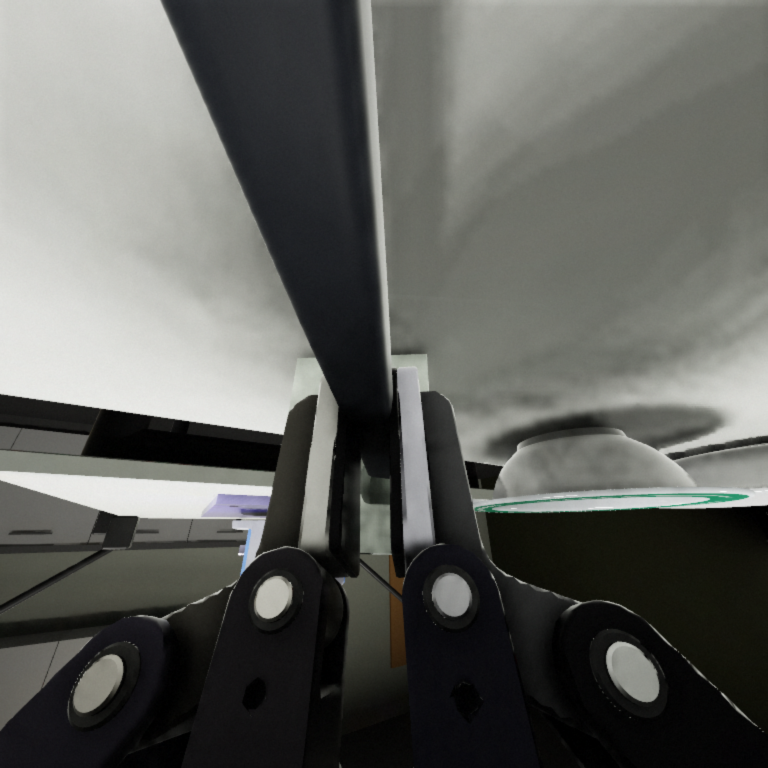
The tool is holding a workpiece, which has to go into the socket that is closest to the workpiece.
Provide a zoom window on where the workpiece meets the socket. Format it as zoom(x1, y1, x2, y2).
zoom(330, 420, 460, 550)
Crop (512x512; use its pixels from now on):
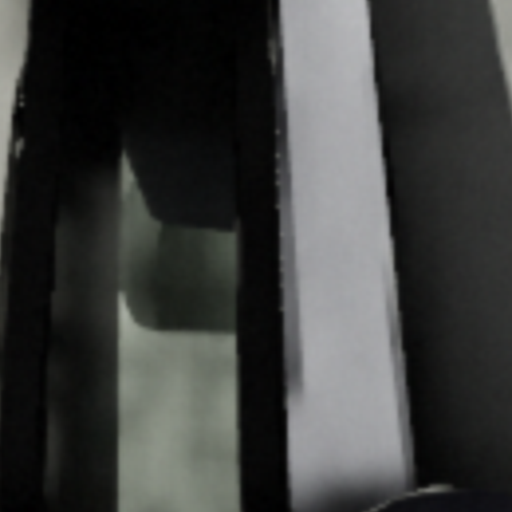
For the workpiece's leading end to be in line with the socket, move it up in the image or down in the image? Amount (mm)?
5 mm down
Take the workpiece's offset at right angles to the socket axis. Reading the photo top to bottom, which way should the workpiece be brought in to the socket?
Toward the bottom
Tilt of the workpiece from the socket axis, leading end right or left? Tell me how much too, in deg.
1° left
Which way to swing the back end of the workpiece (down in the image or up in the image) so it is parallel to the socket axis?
down
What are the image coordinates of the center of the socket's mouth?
(206, 247)
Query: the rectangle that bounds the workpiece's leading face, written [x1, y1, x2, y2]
[144, 124, 264, 237]
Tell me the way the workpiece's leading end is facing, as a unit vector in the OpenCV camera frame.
[0.07, 0.53, 0.85]
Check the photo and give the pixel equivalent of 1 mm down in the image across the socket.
12.7
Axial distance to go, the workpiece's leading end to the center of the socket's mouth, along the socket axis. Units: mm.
Hard to tell from nearly end-on: roughly 0 to 6 mm. A side view would settle it.
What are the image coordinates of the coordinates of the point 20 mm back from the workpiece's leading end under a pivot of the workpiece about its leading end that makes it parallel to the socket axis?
(178, 119)
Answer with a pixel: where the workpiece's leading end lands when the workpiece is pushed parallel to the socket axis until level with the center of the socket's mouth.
(208, 185)
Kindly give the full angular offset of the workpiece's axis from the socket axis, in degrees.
6
